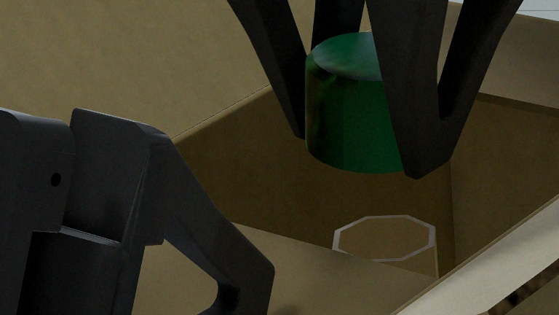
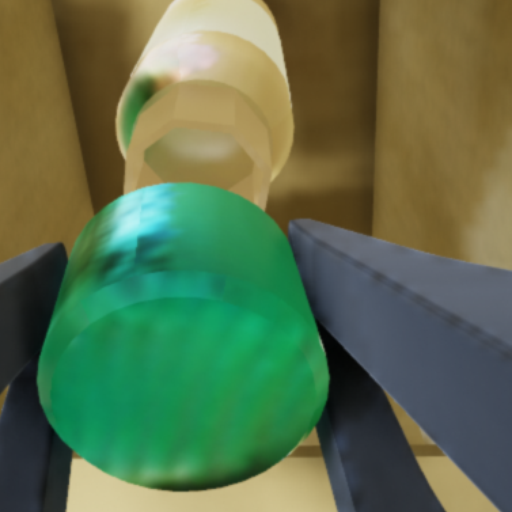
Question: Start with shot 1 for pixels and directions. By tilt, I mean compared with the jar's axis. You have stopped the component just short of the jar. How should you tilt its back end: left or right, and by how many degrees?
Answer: Left, 5.0°
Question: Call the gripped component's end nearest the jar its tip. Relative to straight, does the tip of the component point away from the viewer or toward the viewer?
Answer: away
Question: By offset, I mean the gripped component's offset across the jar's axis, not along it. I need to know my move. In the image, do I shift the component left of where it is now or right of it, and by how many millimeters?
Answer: Right of it, 1.6 mm
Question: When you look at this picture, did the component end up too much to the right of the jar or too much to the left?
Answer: left
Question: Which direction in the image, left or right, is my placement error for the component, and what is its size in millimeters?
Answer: Left, 1.6 mm
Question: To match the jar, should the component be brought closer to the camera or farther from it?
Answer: Farther
